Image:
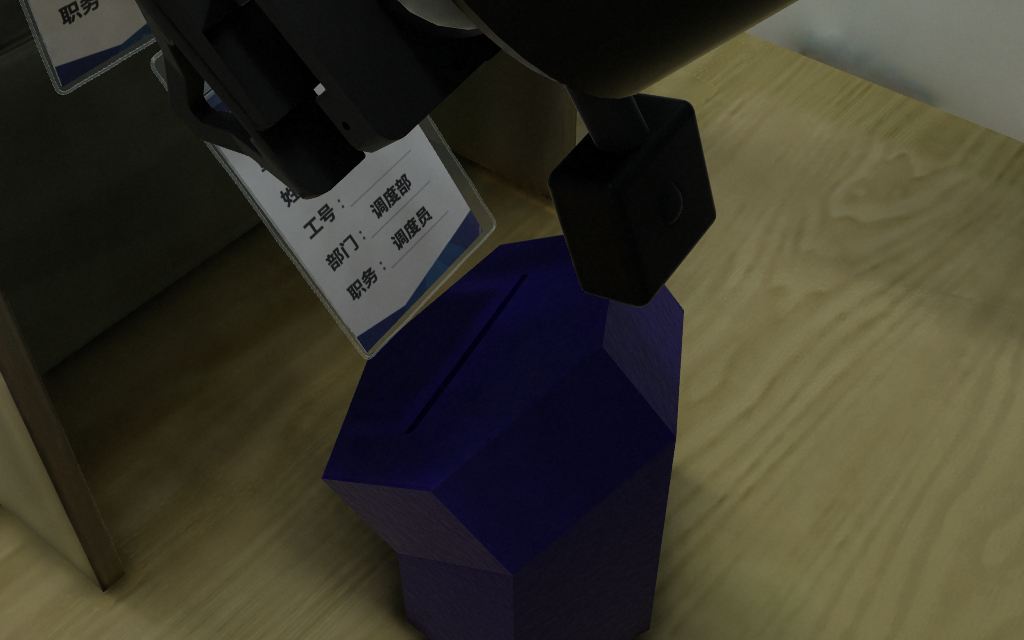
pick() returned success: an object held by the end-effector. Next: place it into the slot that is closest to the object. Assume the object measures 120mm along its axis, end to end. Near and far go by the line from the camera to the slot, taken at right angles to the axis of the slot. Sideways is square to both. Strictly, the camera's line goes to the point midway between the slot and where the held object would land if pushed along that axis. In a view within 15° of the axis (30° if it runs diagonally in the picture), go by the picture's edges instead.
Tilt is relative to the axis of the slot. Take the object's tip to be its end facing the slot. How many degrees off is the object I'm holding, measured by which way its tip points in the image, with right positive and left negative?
-7°
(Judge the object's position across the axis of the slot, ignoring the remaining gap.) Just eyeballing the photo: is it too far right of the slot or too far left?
It's too far right.
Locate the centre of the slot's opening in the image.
(469, 351)
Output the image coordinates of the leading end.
(436, 292)
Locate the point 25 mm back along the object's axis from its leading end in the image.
(398, 236)
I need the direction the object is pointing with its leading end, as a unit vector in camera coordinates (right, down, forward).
[0.49, 0.76, 0.43]
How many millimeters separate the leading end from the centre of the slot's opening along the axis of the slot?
25.5 mm
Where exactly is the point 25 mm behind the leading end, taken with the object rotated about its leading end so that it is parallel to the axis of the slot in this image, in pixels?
(391, 241)
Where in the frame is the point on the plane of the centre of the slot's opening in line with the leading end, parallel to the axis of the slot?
(479, 342)
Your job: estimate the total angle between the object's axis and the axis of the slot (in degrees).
7
